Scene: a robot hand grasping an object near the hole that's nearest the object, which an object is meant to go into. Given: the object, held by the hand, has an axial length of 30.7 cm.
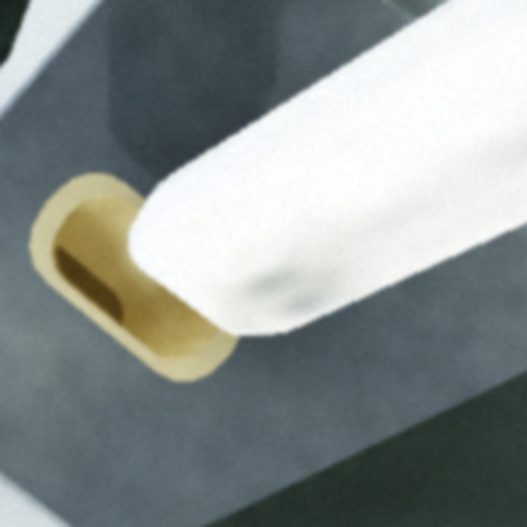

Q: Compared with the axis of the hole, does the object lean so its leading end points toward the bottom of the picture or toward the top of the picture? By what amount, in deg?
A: down, 9°
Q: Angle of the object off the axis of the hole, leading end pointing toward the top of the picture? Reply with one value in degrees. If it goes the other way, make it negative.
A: -9
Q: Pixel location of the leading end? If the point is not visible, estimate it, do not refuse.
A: (197, 271)
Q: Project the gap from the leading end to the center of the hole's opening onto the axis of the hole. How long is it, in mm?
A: 13 mm
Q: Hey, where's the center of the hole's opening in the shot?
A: (141, 277)
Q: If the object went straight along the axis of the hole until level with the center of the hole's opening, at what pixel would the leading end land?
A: (142, 279)
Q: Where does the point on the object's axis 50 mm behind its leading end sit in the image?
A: (407, 155)
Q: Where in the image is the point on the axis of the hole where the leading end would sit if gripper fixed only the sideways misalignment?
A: (196, 270)
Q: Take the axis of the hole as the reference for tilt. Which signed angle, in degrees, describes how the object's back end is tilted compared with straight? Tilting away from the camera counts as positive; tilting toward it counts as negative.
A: -4°
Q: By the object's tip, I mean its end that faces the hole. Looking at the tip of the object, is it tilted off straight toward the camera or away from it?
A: Away
